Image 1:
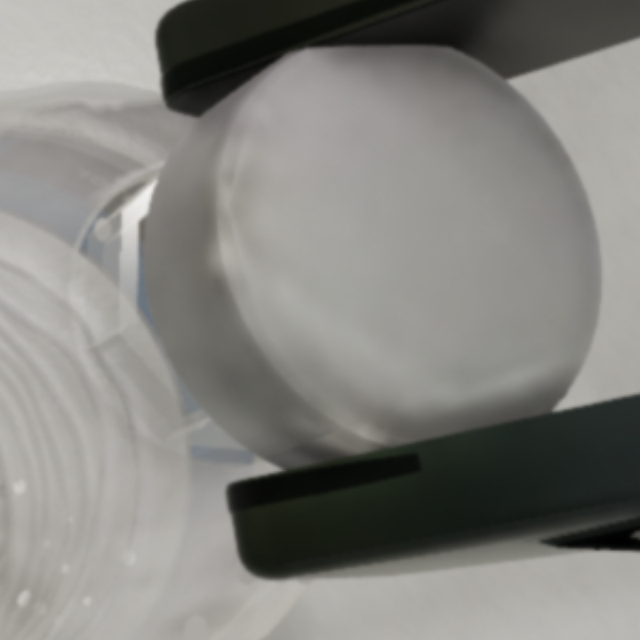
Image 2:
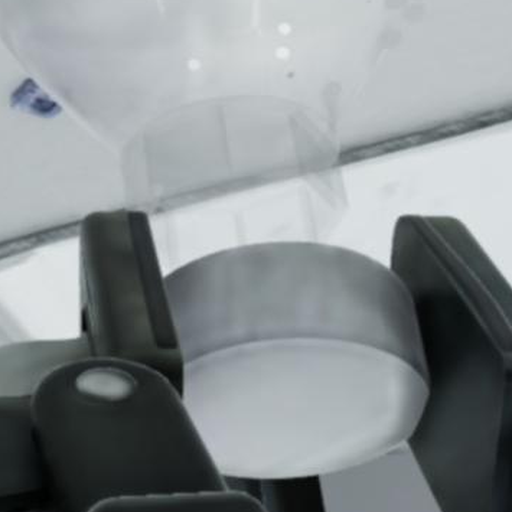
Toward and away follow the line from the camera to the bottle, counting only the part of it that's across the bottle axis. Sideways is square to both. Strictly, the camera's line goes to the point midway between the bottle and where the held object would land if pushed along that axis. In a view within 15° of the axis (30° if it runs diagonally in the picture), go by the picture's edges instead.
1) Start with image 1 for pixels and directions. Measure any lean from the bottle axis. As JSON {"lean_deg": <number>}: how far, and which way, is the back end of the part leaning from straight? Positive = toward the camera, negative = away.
{"lean_deg": -5.2}

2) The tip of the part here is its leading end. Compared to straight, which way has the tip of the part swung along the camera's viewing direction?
Toward the camera

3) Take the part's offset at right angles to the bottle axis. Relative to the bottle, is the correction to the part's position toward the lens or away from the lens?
Away from the lens

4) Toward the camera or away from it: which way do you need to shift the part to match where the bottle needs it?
Away

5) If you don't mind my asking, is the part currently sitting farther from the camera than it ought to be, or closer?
closer

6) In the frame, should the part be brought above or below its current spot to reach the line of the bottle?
Above

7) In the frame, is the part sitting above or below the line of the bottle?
Below

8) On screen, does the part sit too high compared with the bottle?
No
